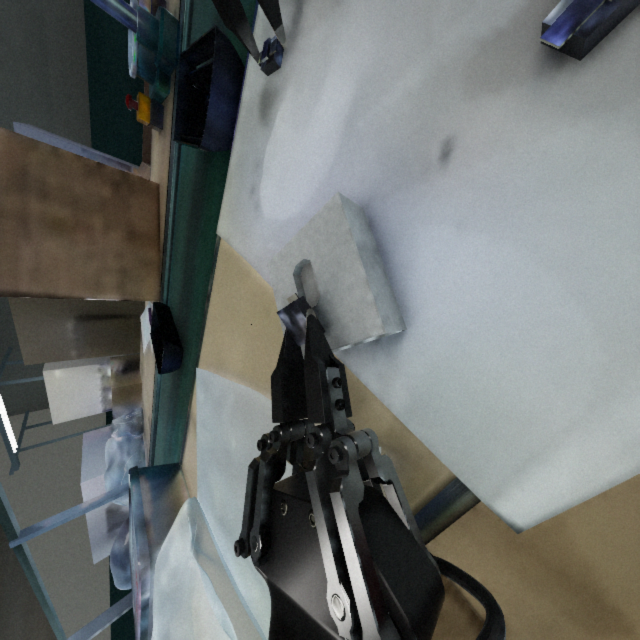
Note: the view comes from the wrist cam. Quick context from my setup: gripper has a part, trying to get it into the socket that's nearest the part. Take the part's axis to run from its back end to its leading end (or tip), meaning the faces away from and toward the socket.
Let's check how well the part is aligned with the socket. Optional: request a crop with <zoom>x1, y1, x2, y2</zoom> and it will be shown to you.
<zoom>210, 220, 390, 400</zoom>
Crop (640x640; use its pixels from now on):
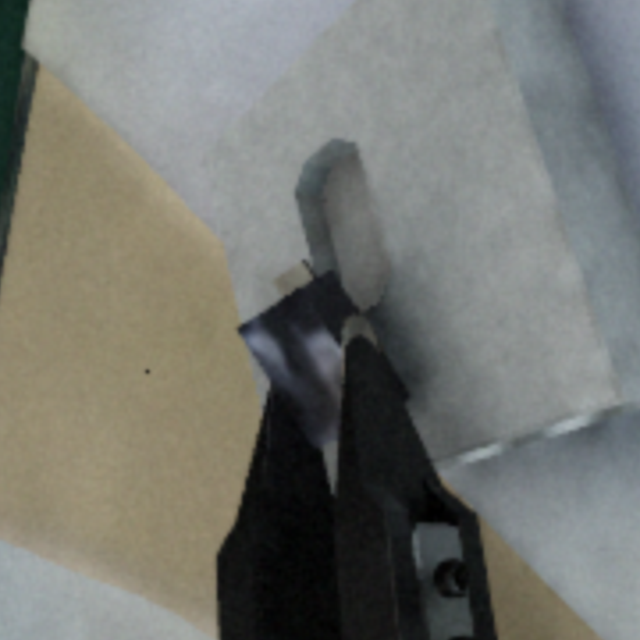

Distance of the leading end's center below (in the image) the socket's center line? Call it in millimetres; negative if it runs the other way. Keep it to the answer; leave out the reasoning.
21.7

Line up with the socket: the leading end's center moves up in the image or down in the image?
Up

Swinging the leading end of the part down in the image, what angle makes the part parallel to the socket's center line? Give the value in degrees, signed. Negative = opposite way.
22

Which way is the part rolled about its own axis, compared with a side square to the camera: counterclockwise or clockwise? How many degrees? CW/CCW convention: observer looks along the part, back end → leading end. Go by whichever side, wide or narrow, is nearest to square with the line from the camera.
7° clockwise

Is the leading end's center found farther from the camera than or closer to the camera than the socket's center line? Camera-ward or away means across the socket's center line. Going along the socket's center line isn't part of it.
Closer

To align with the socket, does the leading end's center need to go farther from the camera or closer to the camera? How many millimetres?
10.8 mm farther

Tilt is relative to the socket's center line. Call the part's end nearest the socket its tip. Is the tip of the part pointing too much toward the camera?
No
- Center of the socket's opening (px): (339, 229)
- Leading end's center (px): (347, 343)
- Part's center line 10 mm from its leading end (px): (316, 366)
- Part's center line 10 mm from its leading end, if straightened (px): (305, 344)
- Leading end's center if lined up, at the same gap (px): (315, 225)
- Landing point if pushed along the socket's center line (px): (372, 342)
